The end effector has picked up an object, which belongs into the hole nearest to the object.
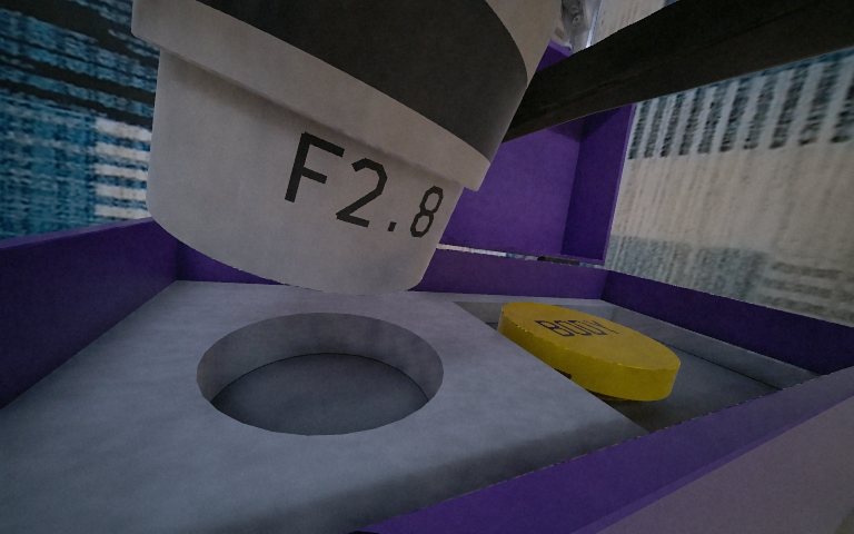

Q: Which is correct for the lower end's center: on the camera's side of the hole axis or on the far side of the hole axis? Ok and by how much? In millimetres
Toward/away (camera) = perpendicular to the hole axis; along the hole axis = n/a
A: Camera's side, 9.7 mm

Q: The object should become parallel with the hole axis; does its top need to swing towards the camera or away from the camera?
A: Away

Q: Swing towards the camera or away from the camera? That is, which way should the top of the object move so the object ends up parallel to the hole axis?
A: Away

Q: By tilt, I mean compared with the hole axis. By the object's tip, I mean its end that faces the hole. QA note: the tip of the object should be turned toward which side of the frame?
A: Right

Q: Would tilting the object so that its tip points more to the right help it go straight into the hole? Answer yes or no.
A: yes

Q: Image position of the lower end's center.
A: [312, 230]

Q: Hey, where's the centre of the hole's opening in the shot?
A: [336, 352]

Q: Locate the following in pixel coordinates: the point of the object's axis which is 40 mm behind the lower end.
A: [380, 6]

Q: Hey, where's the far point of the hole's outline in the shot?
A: [336, 312]

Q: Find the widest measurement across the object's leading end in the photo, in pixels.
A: 287 px

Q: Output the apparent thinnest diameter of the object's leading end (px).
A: 92 px

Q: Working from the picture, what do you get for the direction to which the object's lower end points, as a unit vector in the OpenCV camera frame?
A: [-0.40, 0.86, 0.31]

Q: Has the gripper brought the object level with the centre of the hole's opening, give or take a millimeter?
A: No

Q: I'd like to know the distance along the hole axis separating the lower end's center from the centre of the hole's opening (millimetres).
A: 32.2 mm

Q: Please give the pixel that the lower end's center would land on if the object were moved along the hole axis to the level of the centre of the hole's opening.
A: [298, 373]

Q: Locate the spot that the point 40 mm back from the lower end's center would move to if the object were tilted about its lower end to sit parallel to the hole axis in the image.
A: [335, 11]

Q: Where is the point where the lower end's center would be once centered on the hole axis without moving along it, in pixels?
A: [351, 231]

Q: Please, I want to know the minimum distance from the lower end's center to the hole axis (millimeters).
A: 12.7 mm
